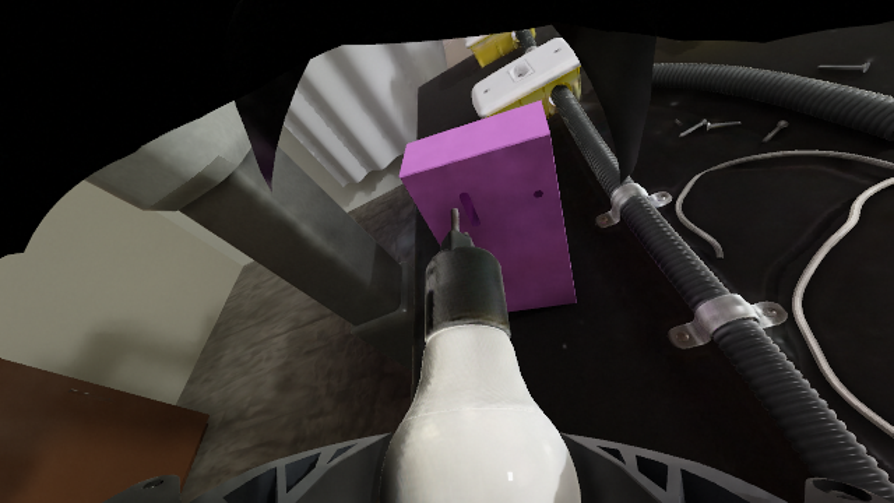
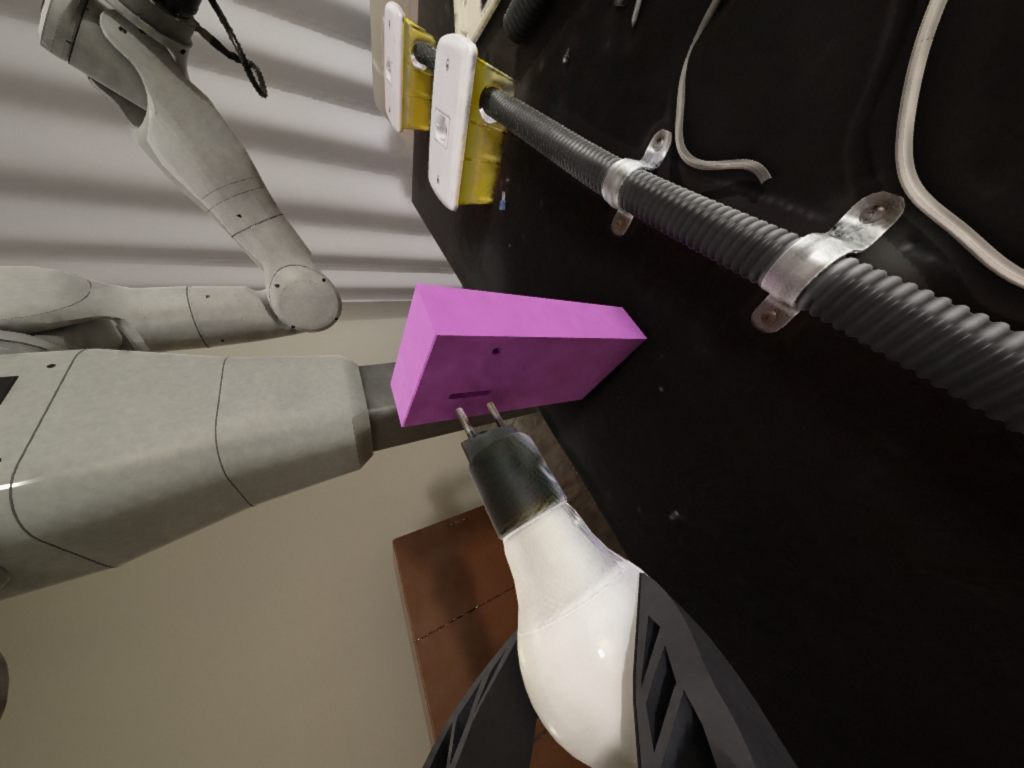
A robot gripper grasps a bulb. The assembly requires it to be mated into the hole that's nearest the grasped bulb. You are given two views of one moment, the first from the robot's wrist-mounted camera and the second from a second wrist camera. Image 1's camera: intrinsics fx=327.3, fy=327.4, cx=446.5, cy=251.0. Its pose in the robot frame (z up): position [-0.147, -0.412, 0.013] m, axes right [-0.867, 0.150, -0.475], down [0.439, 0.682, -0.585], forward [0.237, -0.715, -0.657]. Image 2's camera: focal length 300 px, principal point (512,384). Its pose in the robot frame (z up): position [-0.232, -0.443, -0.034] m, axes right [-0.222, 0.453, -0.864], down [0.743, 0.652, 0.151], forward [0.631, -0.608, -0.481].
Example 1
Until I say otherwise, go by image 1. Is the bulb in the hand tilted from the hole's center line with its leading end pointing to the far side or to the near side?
near side
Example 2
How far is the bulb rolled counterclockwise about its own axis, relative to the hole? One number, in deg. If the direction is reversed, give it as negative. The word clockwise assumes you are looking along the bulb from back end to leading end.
-2
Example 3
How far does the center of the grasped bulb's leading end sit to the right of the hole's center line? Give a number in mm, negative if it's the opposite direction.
-5
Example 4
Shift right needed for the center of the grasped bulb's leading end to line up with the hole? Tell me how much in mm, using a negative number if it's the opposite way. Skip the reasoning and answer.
5
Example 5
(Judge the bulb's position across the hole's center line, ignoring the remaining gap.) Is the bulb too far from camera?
Yes
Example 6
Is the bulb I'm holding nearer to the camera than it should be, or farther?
It's farther than it should be.
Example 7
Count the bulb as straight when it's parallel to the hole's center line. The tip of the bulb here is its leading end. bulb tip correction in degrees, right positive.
5
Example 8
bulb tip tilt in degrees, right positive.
-5
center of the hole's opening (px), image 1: (470,210)
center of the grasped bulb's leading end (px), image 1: (460,222)
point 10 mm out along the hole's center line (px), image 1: (470,224)
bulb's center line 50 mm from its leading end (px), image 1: (466,311)
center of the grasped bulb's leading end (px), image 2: (474,406)
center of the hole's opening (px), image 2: (470,394)
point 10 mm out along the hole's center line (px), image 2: (477,411)
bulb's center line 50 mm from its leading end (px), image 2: (520,494)
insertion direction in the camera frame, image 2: [-0.39, -0.81, 0.44]
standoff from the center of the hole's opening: 3 mm
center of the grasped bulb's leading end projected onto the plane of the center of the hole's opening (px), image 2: (472,400)
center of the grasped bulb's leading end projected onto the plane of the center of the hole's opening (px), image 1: (460,217)
